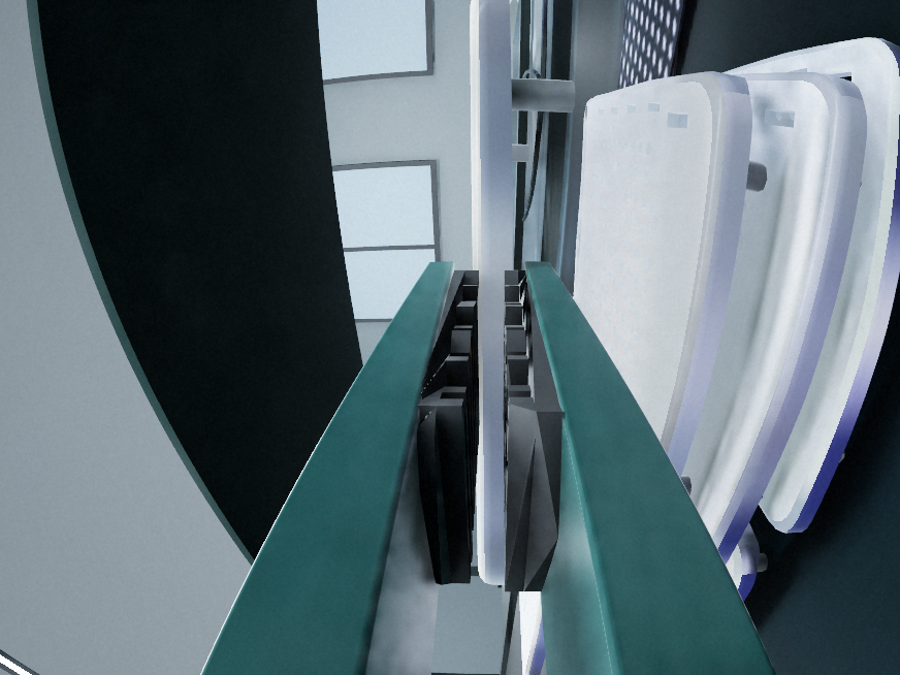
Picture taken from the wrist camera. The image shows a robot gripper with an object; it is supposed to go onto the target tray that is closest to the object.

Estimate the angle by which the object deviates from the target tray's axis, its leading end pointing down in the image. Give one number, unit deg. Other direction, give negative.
-0.9
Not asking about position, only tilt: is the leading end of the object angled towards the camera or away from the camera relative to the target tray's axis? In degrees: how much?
0.7 deg away
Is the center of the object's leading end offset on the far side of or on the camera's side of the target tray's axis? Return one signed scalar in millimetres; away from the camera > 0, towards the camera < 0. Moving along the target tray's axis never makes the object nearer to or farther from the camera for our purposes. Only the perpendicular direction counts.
-10
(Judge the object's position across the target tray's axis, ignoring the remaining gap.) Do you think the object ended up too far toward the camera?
Yes
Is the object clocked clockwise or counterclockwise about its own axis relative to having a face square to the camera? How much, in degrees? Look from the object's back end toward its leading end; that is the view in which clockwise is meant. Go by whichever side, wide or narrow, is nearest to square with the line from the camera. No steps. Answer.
8.0 deg clockwise
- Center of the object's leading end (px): (542,279)
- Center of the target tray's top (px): (609,280)
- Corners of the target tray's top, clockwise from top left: (583,92), (726,66), (622,575), (565,356)
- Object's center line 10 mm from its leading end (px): (506,279)
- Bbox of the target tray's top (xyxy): [565, 66, 726, 575]
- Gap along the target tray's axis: 21 mm
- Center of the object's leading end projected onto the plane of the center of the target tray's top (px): (618,282)
